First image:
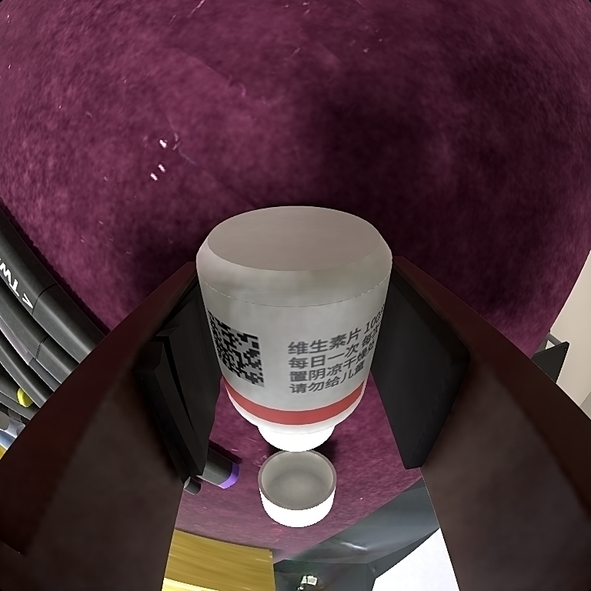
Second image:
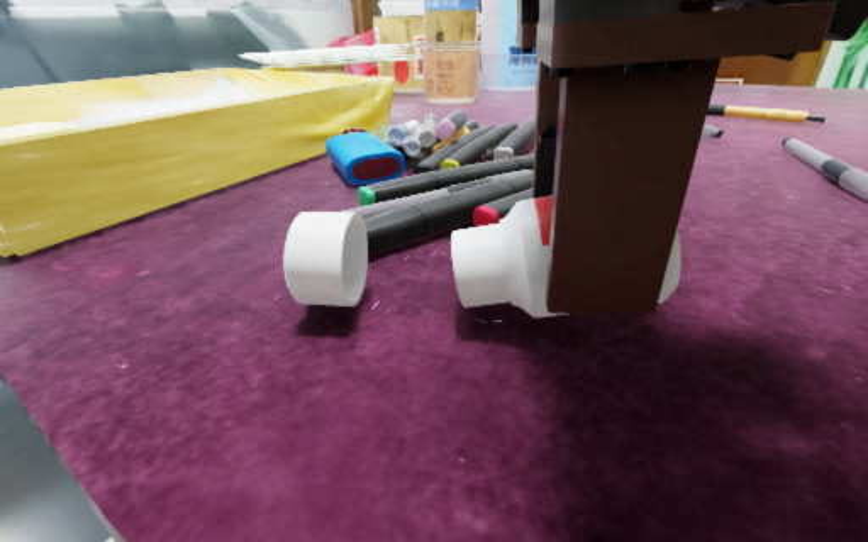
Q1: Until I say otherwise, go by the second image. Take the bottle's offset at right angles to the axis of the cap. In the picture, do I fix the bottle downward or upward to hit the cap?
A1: Fix it upward in the picture.
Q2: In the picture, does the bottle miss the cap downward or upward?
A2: It misses downward in the picture.
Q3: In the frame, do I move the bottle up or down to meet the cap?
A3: up
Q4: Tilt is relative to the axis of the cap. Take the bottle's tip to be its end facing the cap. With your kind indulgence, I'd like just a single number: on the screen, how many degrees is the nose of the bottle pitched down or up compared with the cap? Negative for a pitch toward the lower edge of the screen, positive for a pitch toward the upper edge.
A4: -11°
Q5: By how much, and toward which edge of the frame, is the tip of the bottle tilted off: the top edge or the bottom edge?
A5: 11° toward the bottom edge
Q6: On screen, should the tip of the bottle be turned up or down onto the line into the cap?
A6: up
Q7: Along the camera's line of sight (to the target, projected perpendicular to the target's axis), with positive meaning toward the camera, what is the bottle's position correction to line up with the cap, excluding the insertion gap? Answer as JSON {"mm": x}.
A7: {"mm": 0.7}
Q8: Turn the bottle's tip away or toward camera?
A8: toward
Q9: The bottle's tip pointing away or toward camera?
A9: away
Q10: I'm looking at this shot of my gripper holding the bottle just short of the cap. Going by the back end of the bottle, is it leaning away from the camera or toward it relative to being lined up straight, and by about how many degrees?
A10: Toward the camera, 6°
